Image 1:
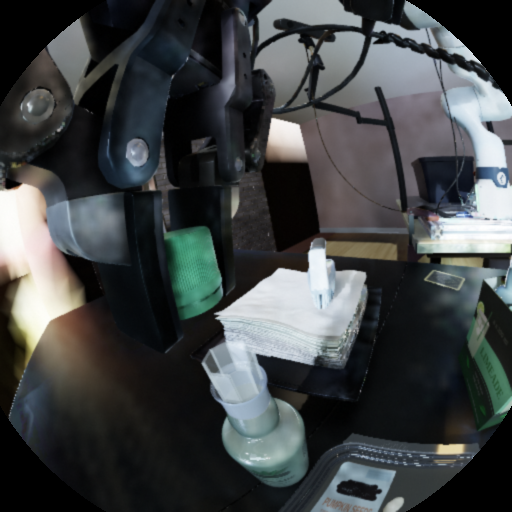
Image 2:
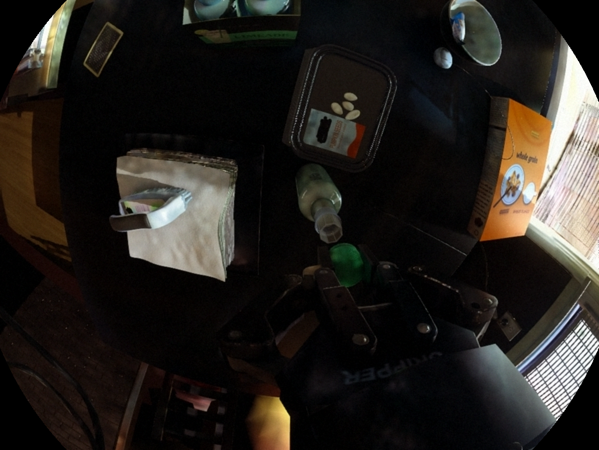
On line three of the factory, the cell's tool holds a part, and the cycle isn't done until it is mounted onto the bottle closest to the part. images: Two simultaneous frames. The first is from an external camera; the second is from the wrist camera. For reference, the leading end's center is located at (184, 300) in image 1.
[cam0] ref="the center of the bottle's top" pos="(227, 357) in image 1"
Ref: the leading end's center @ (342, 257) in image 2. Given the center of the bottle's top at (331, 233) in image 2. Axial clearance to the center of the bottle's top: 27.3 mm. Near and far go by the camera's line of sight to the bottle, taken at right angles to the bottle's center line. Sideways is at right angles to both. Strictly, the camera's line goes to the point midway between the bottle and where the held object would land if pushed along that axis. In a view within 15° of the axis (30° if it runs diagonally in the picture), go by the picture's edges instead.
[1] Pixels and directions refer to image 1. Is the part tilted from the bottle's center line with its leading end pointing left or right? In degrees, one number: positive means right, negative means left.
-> -3

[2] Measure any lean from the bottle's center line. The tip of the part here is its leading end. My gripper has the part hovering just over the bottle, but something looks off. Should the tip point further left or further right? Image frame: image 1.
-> Further right.
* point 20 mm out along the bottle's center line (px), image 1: (210, 314)
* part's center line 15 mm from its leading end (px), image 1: (172, 254)
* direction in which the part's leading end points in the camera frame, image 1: [0.16, 0.95, 0.26]
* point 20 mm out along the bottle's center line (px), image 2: (335, 246)
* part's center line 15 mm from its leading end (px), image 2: (346, 269)
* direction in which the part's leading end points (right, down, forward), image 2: [-0.02, -0.44, 0.90]
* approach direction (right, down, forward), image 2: [-0.06, -0.48, 0.87]
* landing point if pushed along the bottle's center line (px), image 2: (335, 237)
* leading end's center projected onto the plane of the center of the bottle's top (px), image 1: (211, 362)
